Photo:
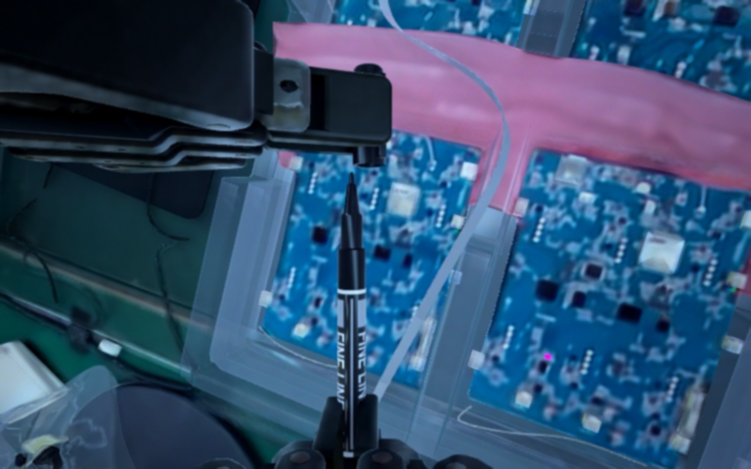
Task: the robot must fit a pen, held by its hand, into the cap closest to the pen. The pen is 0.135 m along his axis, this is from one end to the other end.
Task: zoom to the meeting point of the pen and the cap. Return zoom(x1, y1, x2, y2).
zoom(280, 140, 390, 250)
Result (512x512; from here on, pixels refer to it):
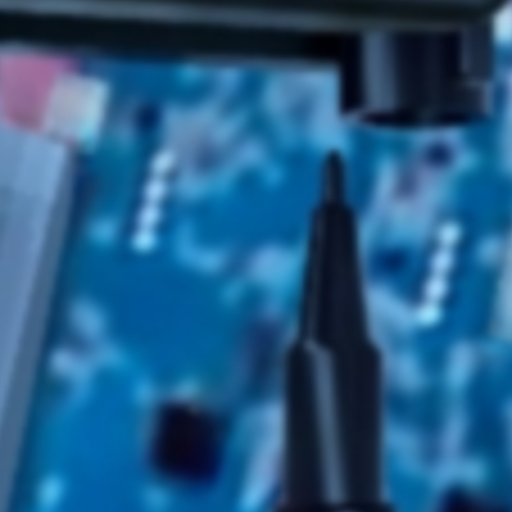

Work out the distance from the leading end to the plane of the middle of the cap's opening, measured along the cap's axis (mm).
1.7 mm

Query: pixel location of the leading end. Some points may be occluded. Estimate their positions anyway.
(334, 149)

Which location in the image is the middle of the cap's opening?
(414, 117)

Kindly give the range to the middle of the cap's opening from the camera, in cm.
14.3 cm

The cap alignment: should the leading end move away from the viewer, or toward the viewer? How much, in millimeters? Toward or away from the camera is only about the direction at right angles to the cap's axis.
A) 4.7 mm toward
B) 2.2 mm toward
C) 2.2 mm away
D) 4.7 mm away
A

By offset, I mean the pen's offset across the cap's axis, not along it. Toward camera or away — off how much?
4.7 mm away from the camera.

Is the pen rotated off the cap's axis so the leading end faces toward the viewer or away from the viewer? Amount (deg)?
Toward, 1.7°

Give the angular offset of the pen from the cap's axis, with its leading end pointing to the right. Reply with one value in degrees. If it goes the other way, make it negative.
-0.4

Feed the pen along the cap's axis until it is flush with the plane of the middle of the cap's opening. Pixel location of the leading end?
(334, 126)
